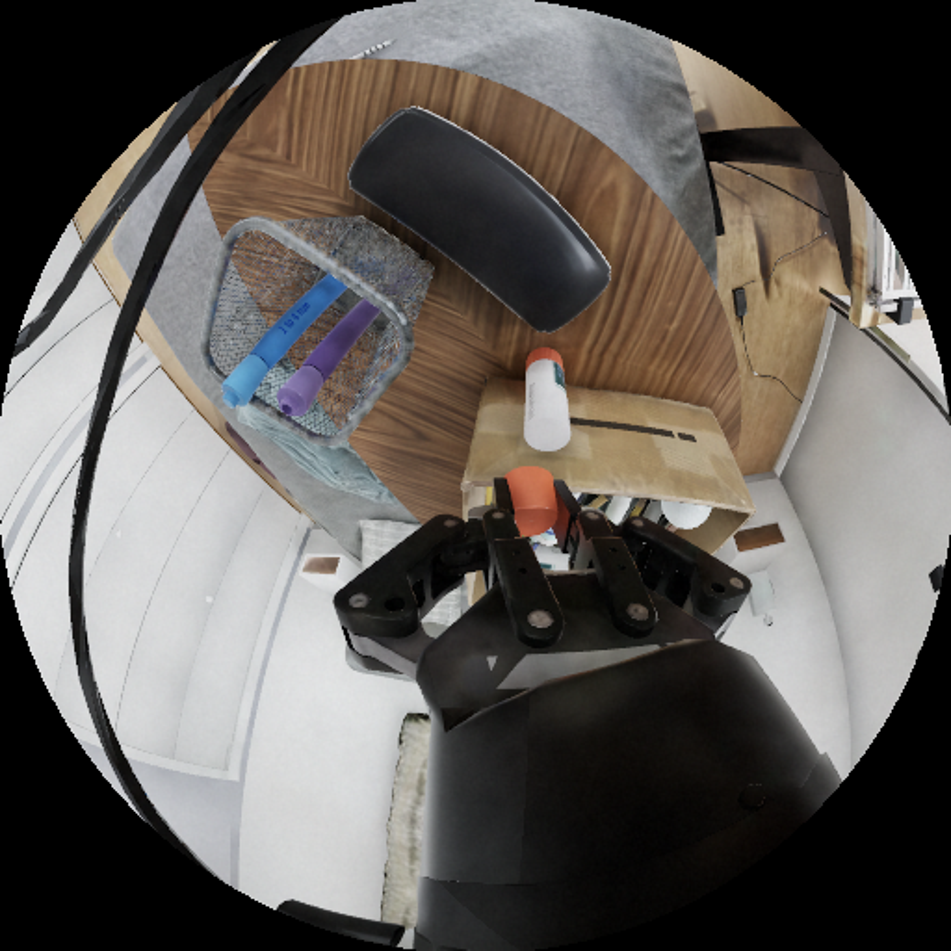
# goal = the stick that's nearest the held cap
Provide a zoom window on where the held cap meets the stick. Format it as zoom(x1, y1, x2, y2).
zoom(430, 370, 620, 560)
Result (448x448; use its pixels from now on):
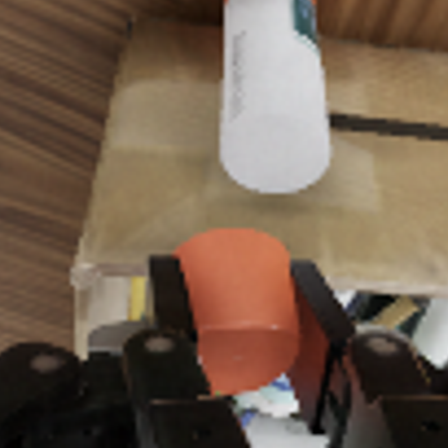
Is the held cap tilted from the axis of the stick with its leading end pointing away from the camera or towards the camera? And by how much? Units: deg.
away, 1°
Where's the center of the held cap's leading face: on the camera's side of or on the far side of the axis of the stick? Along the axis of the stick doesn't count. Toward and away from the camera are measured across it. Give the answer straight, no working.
far side
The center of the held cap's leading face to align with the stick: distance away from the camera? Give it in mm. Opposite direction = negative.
-8.9
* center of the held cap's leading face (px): (229, 269)
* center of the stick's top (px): (275, 155)
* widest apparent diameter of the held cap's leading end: 125 px
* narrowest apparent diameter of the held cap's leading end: 79 px
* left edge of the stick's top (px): (220, 154)
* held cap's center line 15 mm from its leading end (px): (233, 324)
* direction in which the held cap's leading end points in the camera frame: [0.03, -0.76, 0.65]
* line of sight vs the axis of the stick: 43°
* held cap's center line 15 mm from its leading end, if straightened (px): (226, 324)
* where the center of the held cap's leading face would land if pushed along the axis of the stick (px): (232, 181)
